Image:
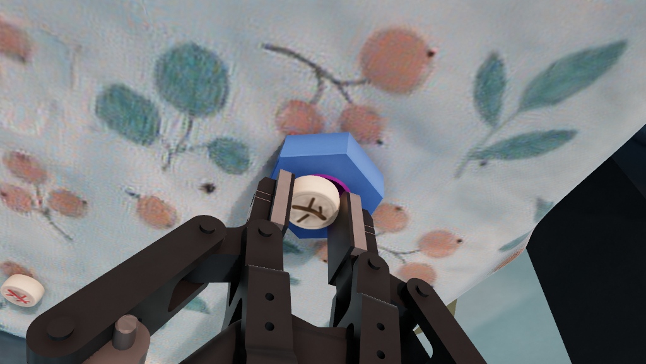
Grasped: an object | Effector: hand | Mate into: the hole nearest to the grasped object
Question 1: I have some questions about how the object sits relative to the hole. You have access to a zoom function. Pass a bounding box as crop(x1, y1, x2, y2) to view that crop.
crop(240, 110, 390, 260)
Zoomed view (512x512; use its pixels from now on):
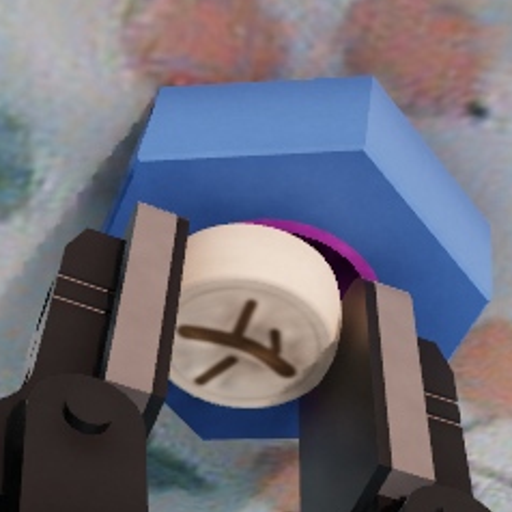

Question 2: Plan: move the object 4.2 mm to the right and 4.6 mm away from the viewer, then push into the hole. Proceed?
No. Tilt the object's back end 3 degrees to the left and 3 degrees toward the viewer, pivoting on its leading end. Then make that move, and slide it straight in.

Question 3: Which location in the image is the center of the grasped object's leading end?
(247, 291)

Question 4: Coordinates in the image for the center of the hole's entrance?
(276, 308)

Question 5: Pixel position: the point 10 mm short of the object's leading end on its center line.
(241, 345)

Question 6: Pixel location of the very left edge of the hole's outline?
(181, 290)

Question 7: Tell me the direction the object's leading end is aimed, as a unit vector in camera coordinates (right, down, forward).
[0.06, -0.65, 0.75]

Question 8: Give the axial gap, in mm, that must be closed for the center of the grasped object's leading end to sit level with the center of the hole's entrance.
3.2 mm

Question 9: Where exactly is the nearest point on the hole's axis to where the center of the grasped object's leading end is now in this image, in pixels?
(273, 323)

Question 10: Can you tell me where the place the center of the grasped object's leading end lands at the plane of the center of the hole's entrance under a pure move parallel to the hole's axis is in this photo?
(250, 276)

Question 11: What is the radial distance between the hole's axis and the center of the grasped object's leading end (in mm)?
6.2 mm

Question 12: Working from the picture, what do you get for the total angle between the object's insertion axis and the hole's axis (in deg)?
4 degrees
